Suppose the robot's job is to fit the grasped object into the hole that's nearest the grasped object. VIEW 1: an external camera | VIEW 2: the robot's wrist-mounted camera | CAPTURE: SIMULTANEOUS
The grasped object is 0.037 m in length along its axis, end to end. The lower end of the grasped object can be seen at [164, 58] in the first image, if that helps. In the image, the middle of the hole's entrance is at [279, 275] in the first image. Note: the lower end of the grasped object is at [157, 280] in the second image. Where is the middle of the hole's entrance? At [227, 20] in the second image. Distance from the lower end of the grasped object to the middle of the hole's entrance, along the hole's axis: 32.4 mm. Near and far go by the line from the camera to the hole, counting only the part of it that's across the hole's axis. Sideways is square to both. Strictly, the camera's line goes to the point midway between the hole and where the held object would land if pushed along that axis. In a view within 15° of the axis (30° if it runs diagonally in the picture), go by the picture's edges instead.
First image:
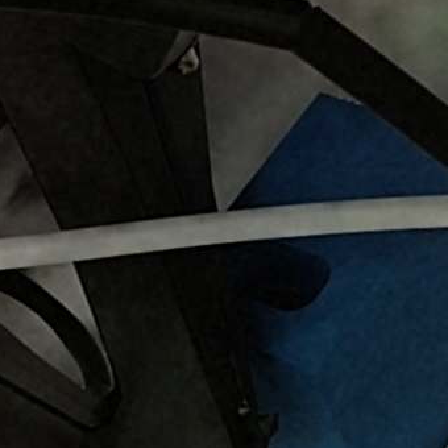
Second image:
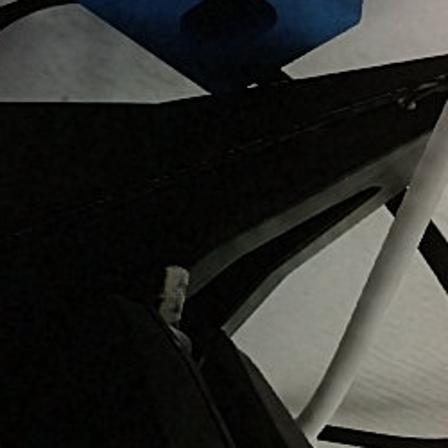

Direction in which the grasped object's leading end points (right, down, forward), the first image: [0.26, 0.62, 0.74]
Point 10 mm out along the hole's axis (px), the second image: [213, 91]
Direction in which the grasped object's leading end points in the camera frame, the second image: [0.17, -0.80, 0.57]
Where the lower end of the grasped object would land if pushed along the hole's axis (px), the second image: [209, 29]
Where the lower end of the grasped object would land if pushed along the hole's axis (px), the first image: [261, 266]
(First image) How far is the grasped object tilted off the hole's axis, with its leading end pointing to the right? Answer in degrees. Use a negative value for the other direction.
-0.3
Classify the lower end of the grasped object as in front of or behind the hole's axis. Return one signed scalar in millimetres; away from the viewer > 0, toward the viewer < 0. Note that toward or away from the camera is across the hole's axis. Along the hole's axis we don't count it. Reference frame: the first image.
2.3
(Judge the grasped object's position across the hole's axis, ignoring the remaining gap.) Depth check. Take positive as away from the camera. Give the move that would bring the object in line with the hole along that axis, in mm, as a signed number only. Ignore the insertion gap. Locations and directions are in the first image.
-2.3
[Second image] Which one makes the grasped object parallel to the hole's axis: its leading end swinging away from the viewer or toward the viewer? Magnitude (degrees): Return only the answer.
Toward, 0.1°
